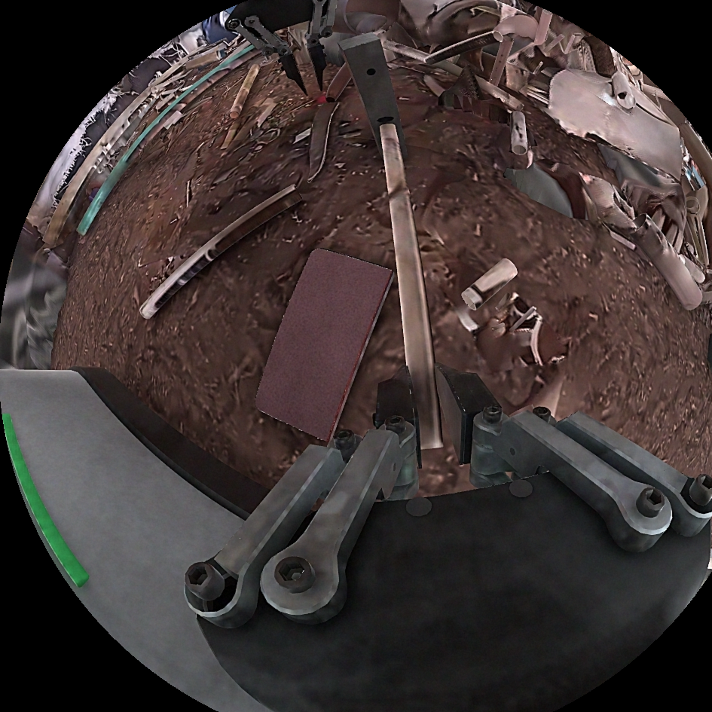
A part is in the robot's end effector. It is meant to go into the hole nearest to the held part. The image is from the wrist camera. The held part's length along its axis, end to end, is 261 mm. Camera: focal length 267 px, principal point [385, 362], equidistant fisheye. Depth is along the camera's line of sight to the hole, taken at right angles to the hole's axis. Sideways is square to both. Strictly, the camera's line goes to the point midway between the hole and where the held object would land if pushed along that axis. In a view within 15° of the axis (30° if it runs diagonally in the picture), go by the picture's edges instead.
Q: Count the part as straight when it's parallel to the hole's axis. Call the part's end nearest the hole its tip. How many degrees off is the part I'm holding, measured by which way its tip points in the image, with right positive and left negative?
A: 8°
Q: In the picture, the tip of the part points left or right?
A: right
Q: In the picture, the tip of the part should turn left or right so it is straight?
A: left
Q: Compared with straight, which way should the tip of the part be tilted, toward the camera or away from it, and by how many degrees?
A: Toward the camera, 15°
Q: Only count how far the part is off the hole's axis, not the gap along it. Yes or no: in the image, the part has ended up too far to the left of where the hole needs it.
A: Yes
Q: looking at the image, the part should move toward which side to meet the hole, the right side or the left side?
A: the right side
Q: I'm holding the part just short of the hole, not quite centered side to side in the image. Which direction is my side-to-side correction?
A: Rightward.
